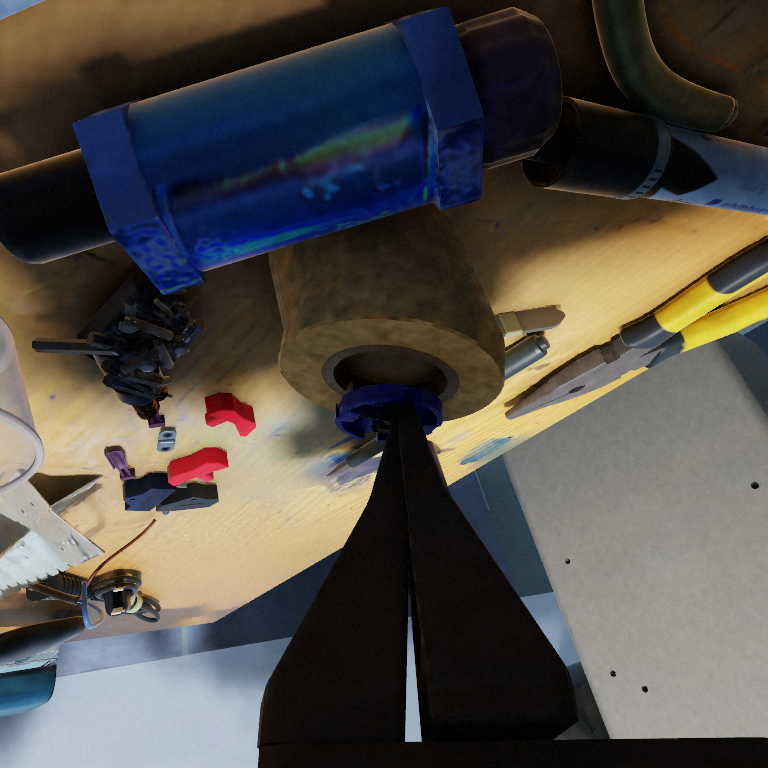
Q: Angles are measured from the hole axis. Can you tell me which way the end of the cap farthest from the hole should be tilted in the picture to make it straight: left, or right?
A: Left
